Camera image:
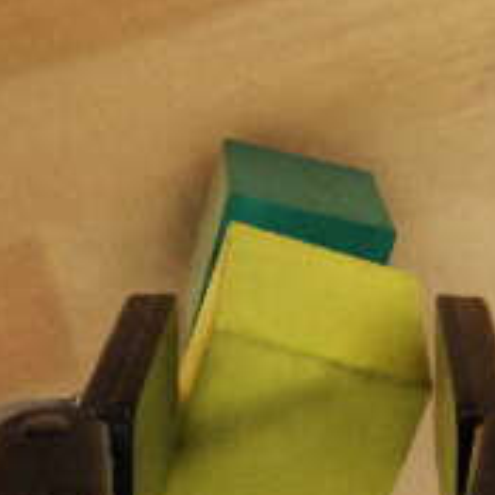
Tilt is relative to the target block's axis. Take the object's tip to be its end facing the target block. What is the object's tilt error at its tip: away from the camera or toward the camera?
The tip is off by 3° toward the camera.

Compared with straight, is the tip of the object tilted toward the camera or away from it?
The tip is tilted 3° toward the camera.

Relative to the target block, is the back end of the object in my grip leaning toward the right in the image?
No

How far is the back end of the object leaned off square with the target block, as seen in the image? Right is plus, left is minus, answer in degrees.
-7°

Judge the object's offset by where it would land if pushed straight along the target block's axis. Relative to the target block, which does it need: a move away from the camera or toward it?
away

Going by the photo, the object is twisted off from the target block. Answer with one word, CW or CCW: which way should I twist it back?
CCW

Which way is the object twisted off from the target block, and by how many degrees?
Clockwise, 2°

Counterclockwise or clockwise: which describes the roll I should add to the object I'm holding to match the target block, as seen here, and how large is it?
Counterclockwise, 2°.

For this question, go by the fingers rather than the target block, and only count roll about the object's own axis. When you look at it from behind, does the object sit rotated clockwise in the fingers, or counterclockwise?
clockwise
